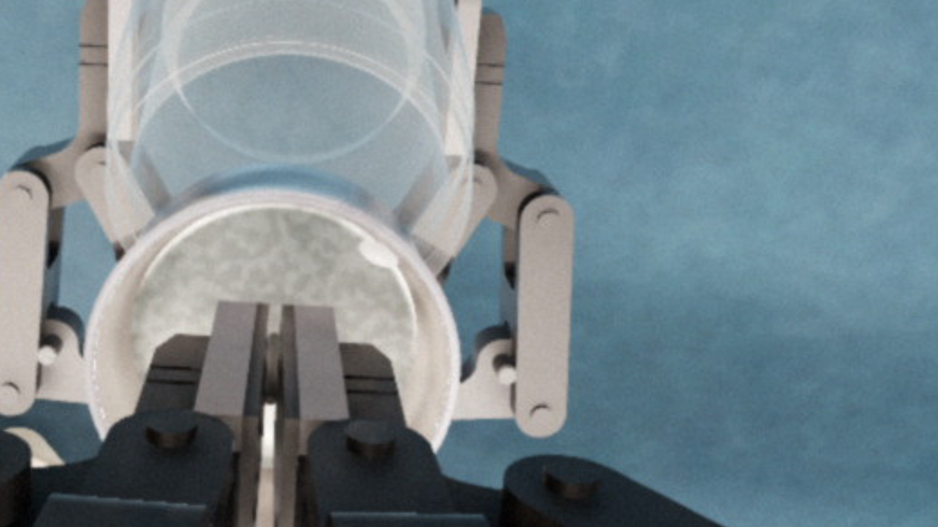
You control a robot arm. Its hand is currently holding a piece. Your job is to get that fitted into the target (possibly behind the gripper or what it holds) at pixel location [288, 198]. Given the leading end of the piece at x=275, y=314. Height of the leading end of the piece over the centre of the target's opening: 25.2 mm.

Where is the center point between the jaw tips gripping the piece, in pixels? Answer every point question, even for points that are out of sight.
x=271, y=393

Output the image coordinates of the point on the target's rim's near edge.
x=294, y=54

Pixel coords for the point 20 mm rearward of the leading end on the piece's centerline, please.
x=272, y=368

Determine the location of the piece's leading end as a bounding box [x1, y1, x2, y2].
[118, 162, 431, 455]

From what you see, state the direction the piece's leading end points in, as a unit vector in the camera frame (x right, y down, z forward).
[0.00, -0.27, 0.96]

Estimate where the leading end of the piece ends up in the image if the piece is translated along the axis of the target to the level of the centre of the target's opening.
x=279, y=216

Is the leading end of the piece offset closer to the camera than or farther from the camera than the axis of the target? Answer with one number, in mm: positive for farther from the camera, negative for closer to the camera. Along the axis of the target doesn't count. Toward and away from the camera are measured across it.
3.7

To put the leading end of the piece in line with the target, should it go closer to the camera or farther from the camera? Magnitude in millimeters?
3.7 mm closer

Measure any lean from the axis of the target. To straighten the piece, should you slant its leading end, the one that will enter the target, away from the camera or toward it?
toward

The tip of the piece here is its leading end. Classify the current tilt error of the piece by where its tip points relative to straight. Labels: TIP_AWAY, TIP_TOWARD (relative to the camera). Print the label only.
TIP_AWAY

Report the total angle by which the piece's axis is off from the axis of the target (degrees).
19

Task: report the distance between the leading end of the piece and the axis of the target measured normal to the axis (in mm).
4.0
